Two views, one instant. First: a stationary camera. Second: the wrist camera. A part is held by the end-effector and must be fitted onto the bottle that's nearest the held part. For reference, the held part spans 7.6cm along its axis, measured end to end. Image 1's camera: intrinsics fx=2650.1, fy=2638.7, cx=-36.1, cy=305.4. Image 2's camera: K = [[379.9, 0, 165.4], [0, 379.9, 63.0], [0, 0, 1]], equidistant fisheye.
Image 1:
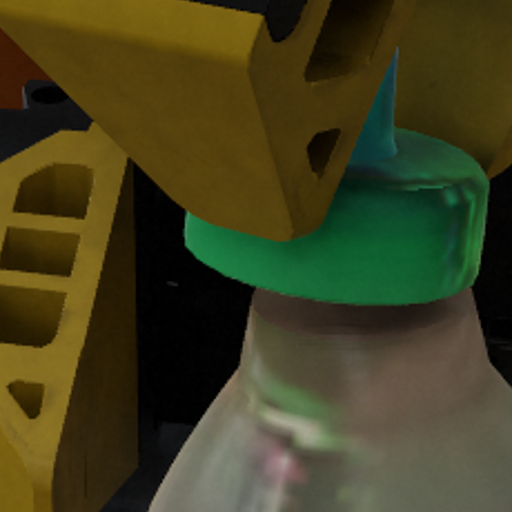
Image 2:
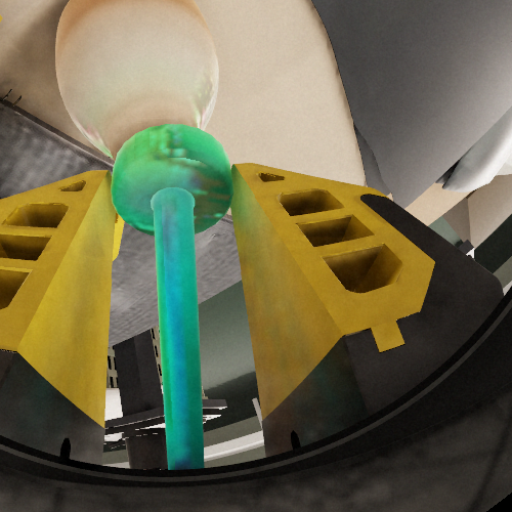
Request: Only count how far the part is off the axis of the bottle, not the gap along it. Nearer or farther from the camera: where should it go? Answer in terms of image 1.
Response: farther
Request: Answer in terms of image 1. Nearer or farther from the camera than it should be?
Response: nearer
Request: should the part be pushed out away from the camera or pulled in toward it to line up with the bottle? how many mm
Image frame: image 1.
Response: pushed out away from the camera, 1 mm
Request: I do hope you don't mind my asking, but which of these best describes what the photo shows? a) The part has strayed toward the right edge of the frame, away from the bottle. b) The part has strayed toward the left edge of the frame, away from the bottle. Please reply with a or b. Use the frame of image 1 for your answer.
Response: b
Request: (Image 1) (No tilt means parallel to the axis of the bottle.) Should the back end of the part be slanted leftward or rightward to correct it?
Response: It should be slanted leftward.
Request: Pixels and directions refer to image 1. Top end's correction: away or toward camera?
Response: toward
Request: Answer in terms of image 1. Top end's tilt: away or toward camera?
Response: away
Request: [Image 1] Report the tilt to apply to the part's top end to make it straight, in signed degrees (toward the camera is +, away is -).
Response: +5.1°
